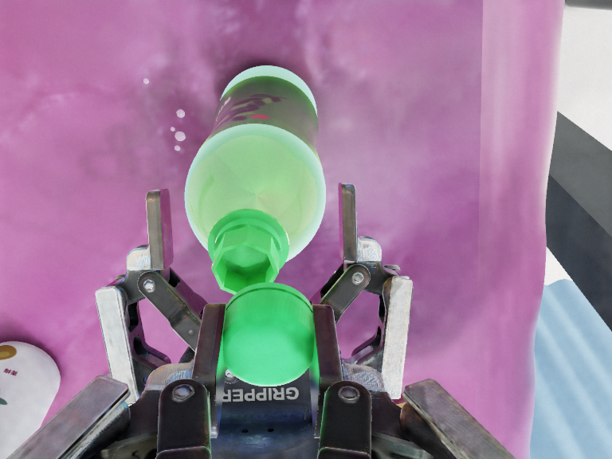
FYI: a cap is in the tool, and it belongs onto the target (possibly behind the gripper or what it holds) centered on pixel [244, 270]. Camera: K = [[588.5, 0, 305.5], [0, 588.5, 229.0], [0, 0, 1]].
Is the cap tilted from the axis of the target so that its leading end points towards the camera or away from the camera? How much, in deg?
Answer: towards, 1.2 deg
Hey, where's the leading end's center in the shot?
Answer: x=269, y=319
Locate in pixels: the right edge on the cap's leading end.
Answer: x=314, y=323
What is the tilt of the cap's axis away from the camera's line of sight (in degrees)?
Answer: 38.0 deg
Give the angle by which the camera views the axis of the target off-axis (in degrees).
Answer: 32.4 deg
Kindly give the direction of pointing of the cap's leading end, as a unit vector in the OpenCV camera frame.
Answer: [-0.02, -0.49, 0.87]
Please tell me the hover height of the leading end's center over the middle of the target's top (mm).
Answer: 28.7 mm
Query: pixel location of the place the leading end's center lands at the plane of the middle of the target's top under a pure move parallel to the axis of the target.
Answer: x=272, y=272
